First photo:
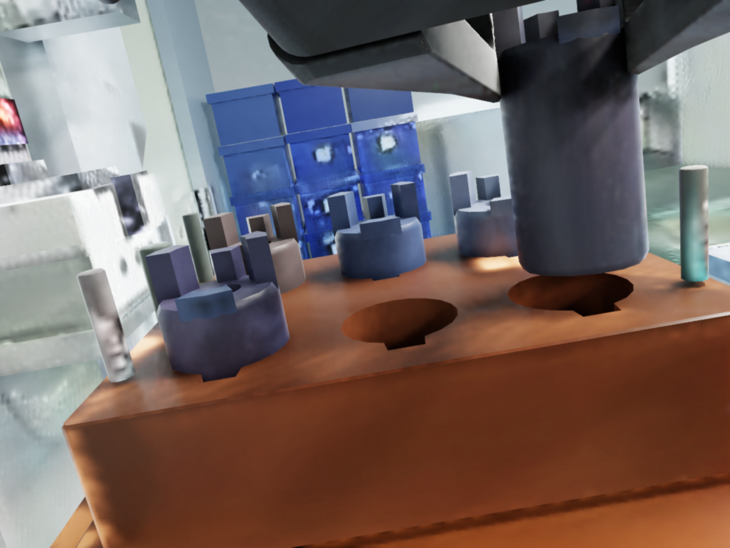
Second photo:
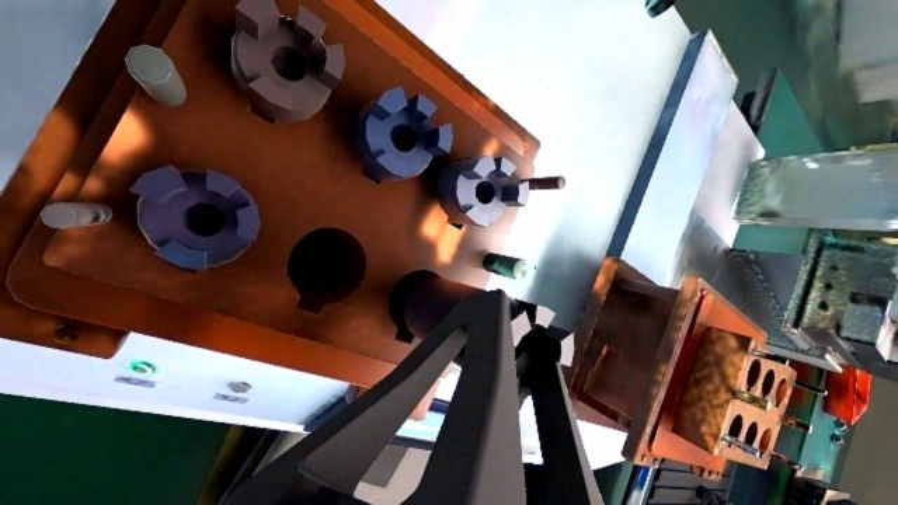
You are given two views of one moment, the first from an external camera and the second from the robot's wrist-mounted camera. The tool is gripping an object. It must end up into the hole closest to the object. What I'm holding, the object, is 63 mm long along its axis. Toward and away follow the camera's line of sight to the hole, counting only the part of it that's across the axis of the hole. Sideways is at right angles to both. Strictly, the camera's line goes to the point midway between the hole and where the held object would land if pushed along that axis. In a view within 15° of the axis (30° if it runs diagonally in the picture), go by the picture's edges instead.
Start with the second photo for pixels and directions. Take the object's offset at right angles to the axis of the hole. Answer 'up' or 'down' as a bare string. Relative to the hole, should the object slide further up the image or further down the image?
down

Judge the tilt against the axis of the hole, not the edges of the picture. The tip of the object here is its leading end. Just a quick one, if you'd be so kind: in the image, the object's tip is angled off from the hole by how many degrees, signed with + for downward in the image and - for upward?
+2°

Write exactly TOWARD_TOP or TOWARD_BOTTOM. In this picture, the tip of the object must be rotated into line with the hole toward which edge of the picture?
TOWARD_TOP

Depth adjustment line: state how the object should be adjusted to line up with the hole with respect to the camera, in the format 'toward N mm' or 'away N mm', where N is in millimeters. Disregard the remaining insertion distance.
toward 3 mm
